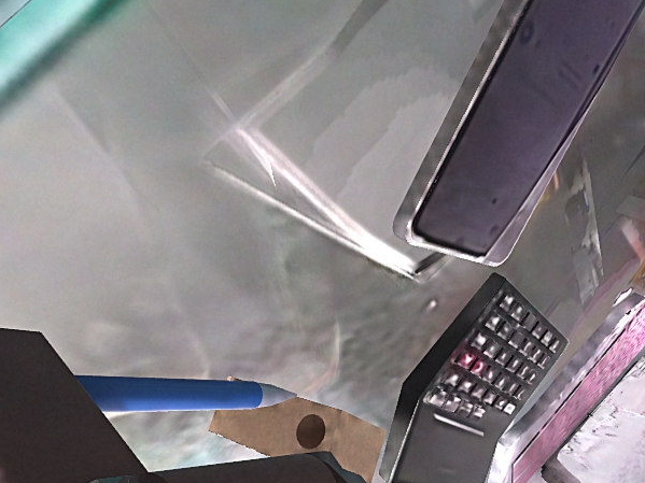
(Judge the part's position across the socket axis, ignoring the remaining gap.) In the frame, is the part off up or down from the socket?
up

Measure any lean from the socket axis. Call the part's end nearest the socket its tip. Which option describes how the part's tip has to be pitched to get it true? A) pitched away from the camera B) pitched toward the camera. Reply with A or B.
B

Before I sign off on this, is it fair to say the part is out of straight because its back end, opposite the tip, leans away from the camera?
No

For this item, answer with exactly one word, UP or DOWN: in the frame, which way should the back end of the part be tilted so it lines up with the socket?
UP

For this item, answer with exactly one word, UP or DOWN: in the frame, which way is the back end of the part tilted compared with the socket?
DOWN

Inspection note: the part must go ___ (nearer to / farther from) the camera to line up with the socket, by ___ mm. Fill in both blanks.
Farther from, 4.1 mm

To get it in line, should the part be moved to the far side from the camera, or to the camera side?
To the far side from the camera, 4.1 mm.
